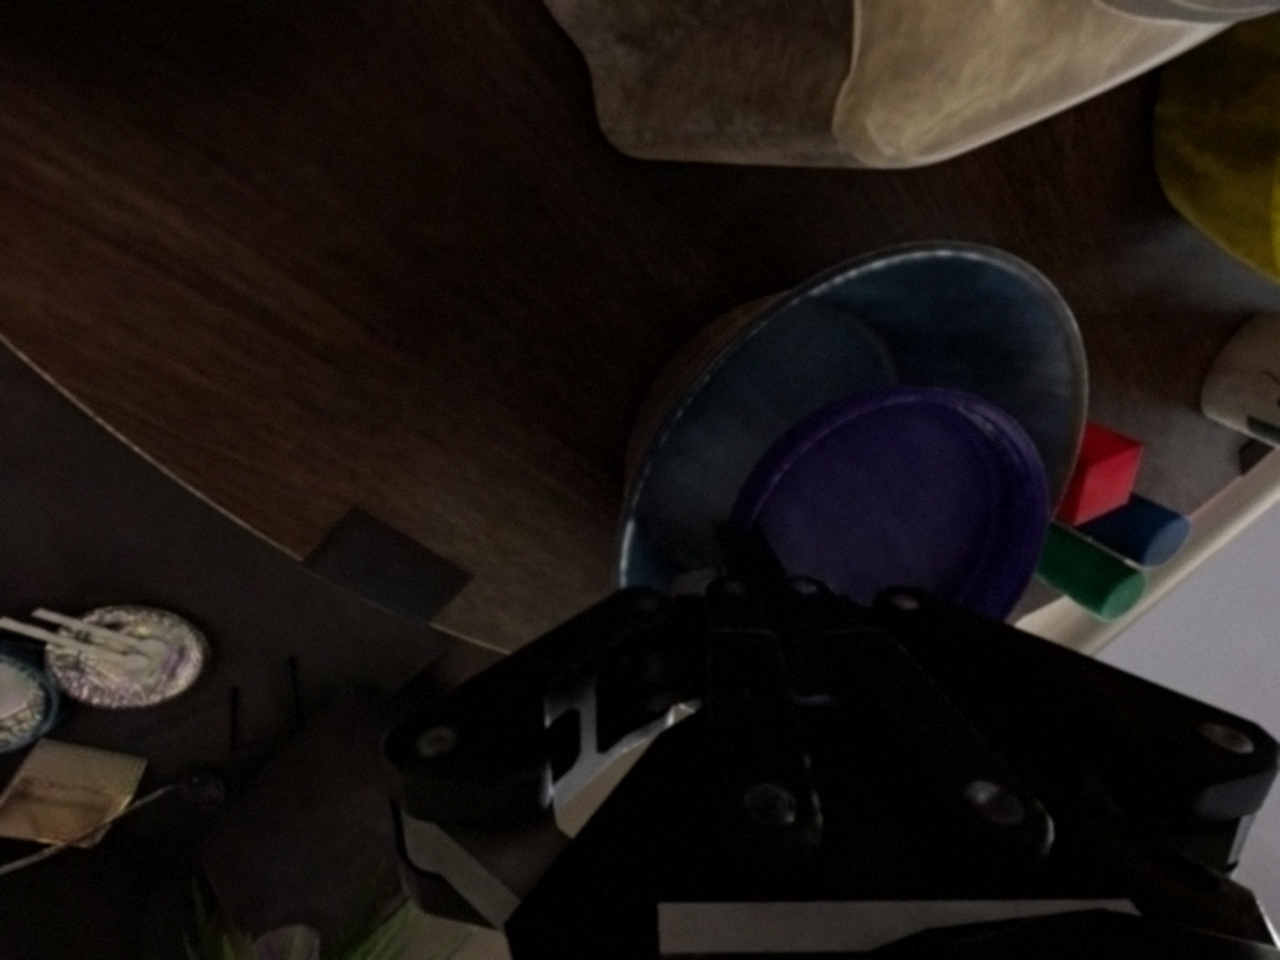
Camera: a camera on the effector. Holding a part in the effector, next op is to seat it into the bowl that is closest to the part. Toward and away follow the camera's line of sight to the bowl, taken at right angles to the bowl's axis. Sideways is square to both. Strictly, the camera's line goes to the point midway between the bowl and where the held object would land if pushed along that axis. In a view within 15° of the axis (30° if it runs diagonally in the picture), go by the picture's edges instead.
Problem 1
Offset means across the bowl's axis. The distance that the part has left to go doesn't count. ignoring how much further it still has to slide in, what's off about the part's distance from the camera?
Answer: it's too close
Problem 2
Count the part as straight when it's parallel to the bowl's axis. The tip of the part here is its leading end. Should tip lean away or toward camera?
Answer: toward
